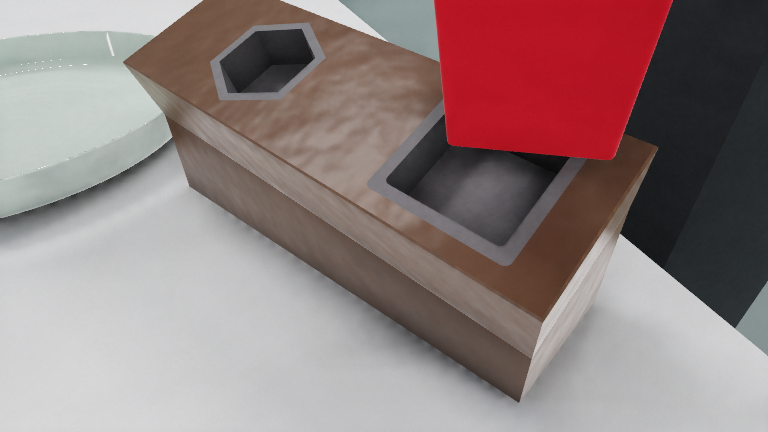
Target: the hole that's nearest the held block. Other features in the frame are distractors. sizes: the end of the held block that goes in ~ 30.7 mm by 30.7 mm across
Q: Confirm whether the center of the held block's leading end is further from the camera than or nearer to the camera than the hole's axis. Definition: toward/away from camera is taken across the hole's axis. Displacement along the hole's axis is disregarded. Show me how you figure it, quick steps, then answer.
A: Leading end at [535, 94], hole at [479, 163]
Gap along the axis ≈ 13.8 mm
Pushed straight in, it lands at [529, 139]
Its miss has a component of 25.0 px further from the camera
Scale that way ≈ 3.45 px/mm
Offset = 25.0 / 3.45 = 7.2 mm
Final answer: Further
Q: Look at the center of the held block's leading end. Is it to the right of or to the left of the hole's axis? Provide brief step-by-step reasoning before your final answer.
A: Leading end at [535, 94], hole at [479, 163]
Gap along the axis ≈ 13.8 mm
Pushed straight in, it lands at [529, 139]
Its miss has a component of 49.1 px to the right
Scale that way ≈ 4.53 px/mm
Offset = 49.1 / 4.53 = 10.8 mm
Final answer: Right
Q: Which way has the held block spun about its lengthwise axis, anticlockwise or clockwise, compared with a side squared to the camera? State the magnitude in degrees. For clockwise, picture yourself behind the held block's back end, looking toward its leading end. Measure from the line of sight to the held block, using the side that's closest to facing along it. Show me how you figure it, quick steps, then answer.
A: Across its leading end, its midline runs from [460, 90] to [617, 99]
Square to the camera, that would run from [460, 91] to [617, 98]
So it's rolled about 1° clockwise
Final answer: Clockwise, 1°
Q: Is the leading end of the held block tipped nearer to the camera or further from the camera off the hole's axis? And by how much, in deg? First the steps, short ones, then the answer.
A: If it were straight, the held block would be seen about 46° from end-on
It's seen about 46° from end-on
Its back end leans 46 - 46 = 0°
Final answer: 0°
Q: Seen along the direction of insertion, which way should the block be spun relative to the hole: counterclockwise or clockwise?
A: It should be spun clockwise.
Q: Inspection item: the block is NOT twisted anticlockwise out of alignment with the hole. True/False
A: False
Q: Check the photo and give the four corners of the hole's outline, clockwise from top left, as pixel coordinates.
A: [461, 95], [579, 144], [502, 248], [383, 181]
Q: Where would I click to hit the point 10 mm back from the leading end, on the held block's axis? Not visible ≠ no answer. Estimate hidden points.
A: [540, 55]
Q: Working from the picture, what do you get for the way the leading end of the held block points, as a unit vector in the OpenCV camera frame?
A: [0.18, 0.52, 0.83]
